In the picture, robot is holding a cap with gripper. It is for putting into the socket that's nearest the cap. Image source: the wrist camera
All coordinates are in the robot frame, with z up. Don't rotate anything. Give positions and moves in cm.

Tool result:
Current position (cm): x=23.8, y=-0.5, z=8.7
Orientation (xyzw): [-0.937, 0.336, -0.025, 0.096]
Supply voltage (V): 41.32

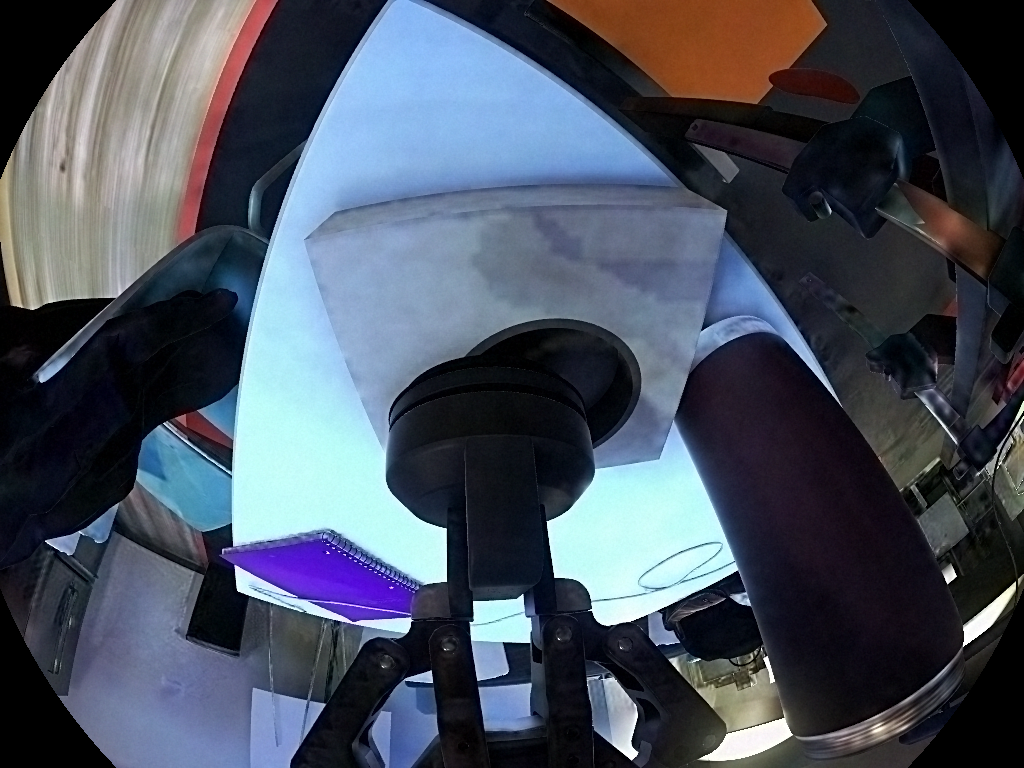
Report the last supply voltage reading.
41.32 V

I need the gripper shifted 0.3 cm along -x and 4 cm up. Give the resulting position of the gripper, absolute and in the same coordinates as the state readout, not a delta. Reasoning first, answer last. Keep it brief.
Now at x=23.8, y=-0.5, z=8.7
Move by x=-0.3, y=0.0, z=4.0
x: 23.8 - 0.3 = 23.5
y: -0.5 + 0.0 = -0.5
z: 8.7 + 4.0 = 12.7
Final answer: x=23.5, y=-0.5, z=12.7

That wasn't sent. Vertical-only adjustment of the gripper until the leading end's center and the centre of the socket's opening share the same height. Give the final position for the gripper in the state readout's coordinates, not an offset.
x=23.8, y=-0.5, z=7.8
